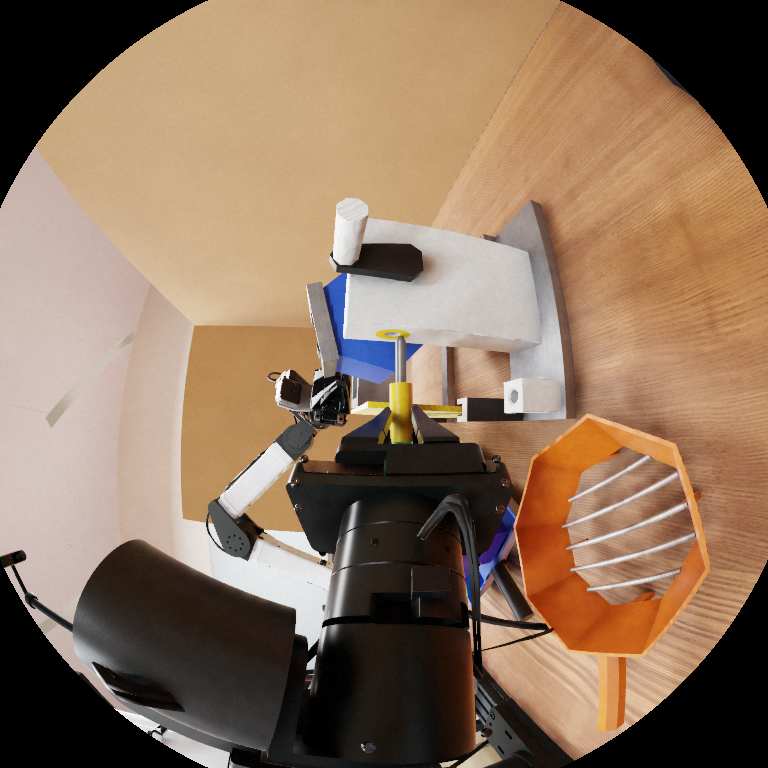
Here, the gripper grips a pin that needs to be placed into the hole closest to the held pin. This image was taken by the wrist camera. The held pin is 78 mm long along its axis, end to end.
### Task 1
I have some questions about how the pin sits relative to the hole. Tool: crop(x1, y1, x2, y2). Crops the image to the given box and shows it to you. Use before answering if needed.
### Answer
crop(360, 310, 460, 410)
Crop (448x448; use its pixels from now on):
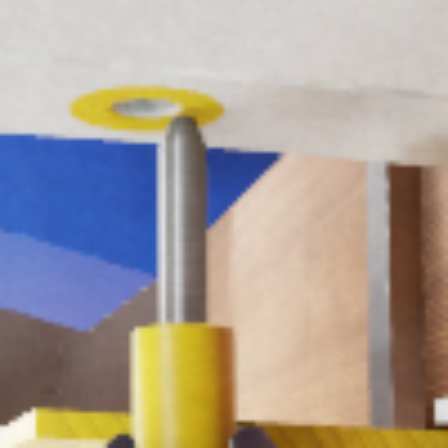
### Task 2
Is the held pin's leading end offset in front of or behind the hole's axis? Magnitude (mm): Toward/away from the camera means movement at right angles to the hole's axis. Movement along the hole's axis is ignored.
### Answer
Unclear from this view: somewhere between 0.0 mm and 11.0 mm behind. A closer look or another angle would help.
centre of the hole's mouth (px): (146, 110)
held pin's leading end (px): (182, 118)
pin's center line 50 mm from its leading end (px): (183, 415)
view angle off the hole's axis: 72 degrees
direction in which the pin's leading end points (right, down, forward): [0.01, -0.99, 0.15]
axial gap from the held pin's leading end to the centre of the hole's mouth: 0.8 mm
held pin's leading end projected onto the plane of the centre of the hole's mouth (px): (182, 113)
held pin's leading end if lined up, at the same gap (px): (146, 114)
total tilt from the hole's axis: 1 degree
